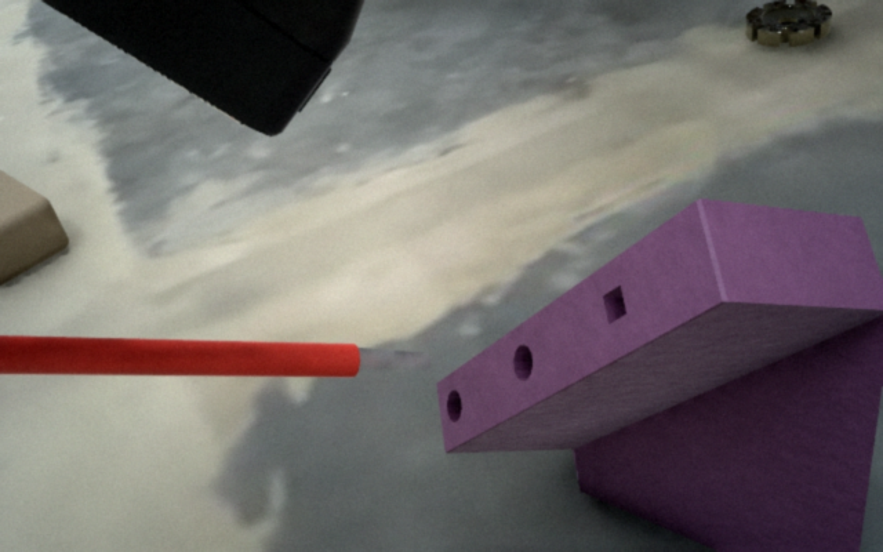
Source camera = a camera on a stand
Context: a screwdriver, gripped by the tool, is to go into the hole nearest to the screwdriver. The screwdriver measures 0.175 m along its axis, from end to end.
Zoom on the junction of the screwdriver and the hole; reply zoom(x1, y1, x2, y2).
zoom(230, 140, 620, 530)
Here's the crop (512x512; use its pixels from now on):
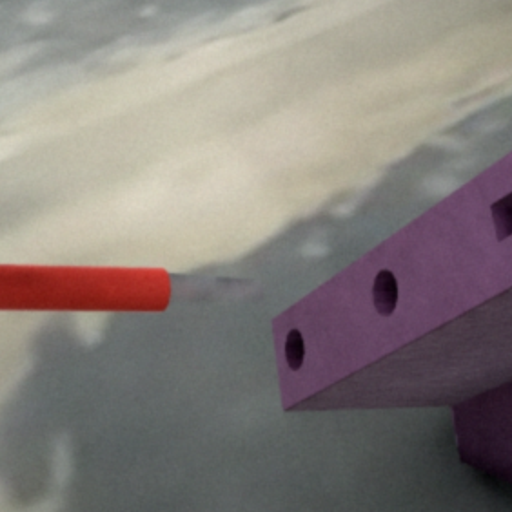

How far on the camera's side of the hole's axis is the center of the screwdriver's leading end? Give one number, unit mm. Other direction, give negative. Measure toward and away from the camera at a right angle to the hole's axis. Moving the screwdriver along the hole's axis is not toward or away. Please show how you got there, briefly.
Leading end at [259, 291], hole at [384, 292]
Gap along the axis ≈ 21.5 mm
Pushed straight in, it lands at [391, 293]
Its miss has a component of 6.1 px toward the camera
Scale that way ≈ 3.52 px/mm
Offset = 6.1 / 3.52 = 1.7 mm
So: +1.7
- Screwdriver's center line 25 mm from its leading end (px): [84, 288]
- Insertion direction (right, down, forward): [0.90, 0.05, 0.44]
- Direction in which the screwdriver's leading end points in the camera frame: [0.91, 0.05, 0.42]
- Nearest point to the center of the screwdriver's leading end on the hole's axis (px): [253, 291]
